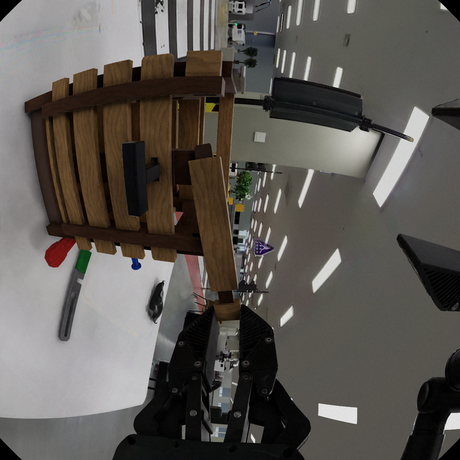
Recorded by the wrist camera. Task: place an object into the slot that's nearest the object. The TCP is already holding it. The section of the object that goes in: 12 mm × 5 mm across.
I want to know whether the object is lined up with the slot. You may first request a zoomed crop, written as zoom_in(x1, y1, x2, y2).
zoom_in(130, 80, 280, 230)
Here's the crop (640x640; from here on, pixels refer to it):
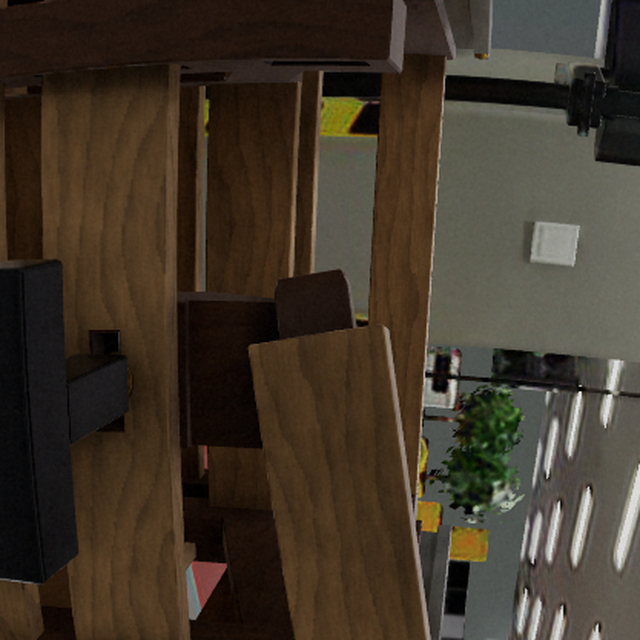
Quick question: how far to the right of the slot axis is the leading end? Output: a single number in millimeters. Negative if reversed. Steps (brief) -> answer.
Leading end at (310, 274), slot at (316, 63)
Gap along the axis ≈ 34.5 mm
Pushed straight in, it lands at (320, 66)
Its miss has a component of 4.0 px to the right
Scale that way ≈ 6.53 px/mm
Offset = 4.0 / 6.53 = 0.6 mm
Answer: 0.6
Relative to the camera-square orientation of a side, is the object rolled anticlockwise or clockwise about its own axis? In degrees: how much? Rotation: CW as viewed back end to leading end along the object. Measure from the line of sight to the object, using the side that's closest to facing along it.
anticlockwise, 9°
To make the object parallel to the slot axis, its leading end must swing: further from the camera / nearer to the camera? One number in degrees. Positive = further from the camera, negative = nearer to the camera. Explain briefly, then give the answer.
If it were straight, the object would be seen about 97° from end-on
It's seen about 82° from end-on
Its back end leans 97 - 82 = 15° nearer to the camera, so its leading end points further from the camera
Answer: -15
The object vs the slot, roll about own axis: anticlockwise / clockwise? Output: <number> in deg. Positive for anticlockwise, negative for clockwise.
-1
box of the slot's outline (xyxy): [265, 61, 366, 66]
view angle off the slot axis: 84°
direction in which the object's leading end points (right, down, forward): [-0.13, -0.95, -0.27]
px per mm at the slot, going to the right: 6.6
